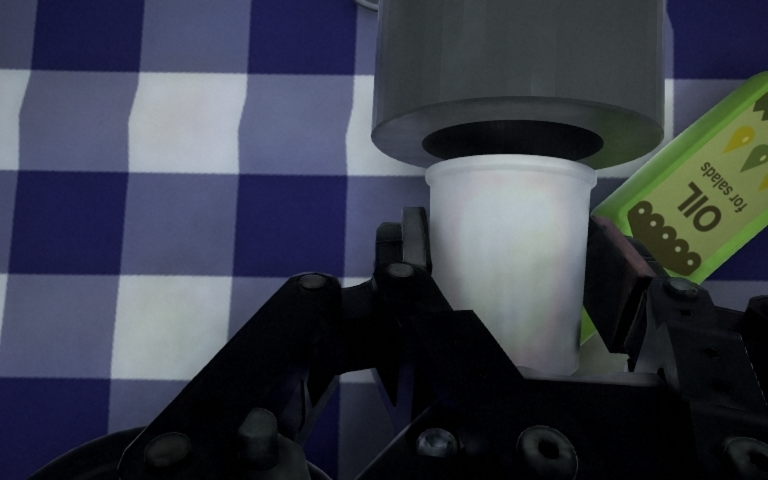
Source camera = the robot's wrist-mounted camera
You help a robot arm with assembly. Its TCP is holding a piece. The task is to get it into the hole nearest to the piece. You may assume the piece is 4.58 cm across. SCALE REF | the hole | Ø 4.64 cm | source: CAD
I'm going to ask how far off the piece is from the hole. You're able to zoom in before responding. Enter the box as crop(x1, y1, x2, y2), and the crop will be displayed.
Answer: crop(330, 60, 730, 460)
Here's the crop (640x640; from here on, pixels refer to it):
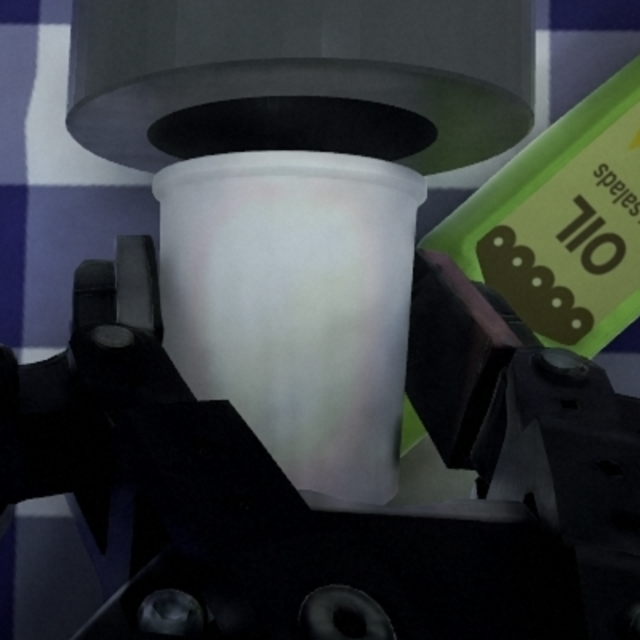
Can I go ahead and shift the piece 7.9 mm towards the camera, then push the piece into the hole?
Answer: Yes. It's already straight, so go ahead.
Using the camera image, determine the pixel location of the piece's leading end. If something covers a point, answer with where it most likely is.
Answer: [285, 184]
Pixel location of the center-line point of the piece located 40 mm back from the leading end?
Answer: [276, 418]
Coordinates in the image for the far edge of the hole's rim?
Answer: [286, 172]
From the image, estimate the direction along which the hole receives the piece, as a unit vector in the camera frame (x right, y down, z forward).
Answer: [0.05, -0.99, 0.10]
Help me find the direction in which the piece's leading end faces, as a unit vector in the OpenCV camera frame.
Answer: [0.06, -0.99, 0.11]
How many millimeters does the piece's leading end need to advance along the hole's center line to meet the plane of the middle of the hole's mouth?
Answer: 5.8 mm
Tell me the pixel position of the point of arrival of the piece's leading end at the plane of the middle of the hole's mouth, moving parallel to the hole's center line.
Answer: [287, 151]
